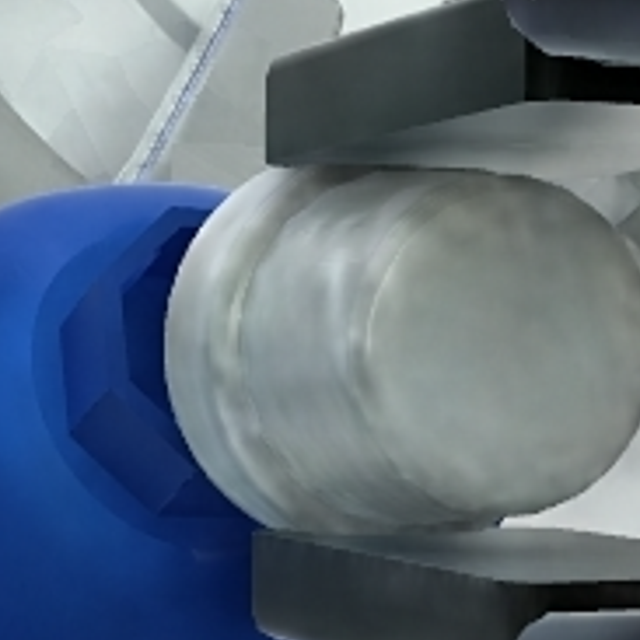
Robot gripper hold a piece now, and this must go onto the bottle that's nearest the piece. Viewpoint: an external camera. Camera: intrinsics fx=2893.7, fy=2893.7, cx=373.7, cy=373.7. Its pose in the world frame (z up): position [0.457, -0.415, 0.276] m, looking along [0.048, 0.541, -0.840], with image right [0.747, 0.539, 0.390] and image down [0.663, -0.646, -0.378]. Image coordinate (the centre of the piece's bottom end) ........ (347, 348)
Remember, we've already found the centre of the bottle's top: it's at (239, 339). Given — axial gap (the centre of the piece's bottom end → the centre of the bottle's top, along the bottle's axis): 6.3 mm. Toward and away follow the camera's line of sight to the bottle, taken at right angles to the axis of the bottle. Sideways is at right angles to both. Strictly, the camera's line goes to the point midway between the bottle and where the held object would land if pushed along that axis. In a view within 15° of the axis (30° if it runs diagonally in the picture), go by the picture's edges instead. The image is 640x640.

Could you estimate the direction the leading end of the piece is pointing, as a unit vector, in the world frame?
[-0.25, 0.27, -0.93]
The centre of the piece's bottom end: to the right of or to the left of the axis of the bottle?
right
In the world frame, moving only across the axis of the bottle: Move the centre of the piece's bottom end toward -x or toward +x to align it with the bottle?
-x
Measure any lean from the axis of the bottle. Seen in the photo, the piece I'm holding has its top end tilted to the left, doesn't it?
No
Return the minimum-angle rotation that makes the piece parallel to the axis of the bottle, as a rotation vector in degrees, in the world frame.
[-16, -15, 0]
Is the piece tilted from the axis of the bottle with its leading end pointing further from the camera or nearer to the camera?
further
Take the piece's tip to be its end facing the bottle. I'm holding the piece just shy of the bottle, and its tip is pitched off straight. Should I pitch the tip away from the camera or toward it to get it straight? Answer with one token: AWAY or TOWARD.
TOWARD
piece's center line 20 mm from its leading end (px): (487, 343)
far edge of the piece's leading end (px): (482, 224)
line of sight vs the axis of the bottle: 32 deg
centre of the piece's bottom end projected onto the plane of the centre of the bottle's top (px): (310, 385)
